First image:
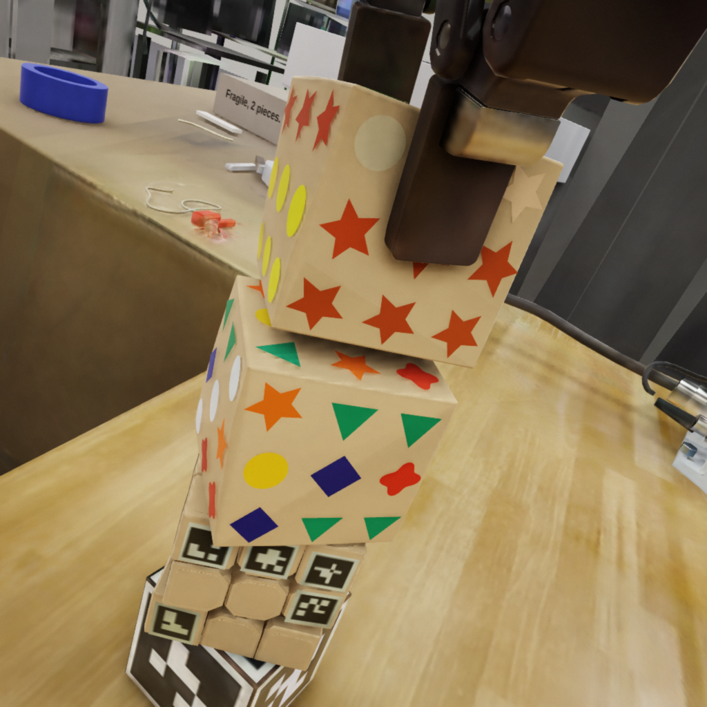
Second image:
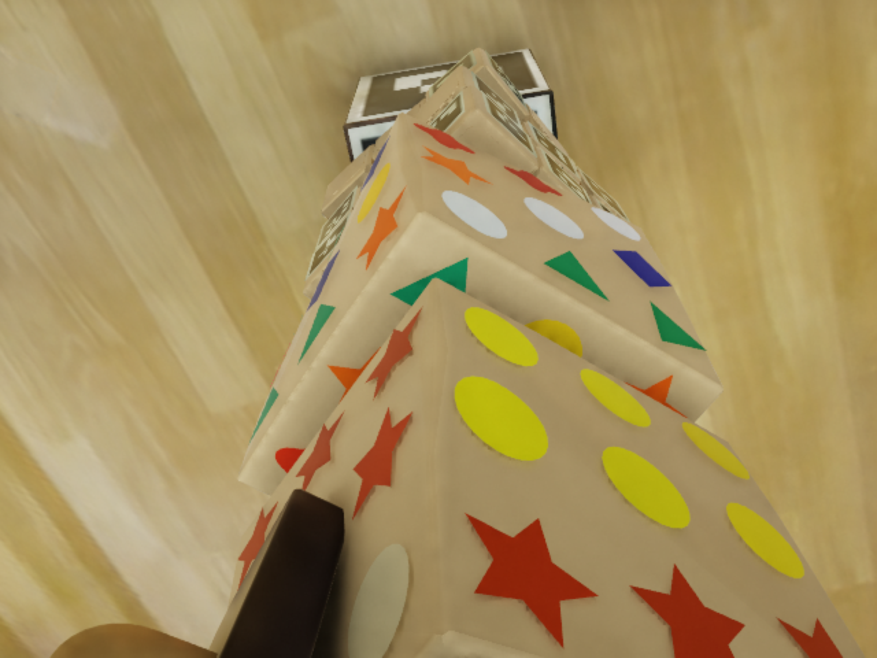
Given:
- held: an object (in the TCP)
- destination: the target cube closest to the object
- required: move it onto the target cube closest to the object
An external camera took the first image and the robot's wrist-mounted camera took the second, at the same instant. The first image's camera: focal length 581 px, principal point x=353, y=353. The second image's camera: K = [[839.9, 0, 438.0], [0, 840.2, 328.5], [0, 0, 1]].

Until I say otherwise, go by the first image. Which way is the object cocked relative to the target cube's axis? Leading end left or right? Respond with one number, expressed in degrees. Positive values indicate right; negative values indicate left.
1
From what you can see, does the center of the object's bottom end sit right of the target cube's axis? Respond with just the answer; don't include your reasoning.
Yes
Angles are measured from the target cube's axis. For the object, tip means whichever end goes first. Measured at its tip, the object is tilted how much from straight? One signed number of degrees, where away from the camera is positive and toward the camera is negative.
-4°
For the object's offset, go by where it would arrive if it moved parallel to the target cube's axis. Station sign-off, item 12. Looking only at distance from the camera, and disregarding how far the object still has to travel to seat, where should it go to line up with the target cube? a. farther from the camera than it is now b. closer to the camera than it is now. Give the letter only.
b
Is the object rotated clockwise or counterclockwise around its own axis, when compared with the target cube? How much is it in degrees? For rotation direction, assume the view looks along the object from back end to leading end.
Clockwise, 1°
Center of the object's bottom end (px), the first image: x=354, y=311
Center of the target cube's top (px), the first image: x=340, y=329
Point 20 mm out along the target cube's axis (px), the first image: x=362, y=266
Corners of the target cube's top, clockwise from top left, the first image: x=237, y=270, x=401, y=305, x=461, y=399, x=249, y=365
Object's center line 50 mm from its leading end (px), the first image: x=411, y=137
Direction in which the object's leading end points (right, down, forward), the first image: [-0.30, 0.88, 0.36]
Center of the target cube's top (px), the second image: x=473, y=441
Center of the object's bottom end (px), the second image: x=482, y=486
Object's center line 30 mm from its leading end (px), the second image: x=509, y=650
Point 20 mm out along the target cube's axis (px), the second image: x=480, y=529
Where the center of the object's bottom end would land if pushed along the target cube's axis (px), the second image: x=480, y=467
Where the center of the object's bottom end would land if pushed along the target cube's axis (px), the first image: x=349, y=326
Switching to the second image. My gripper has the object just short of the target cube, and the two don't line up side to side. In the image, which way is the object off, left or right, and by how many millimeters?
Right, 0.8 mm
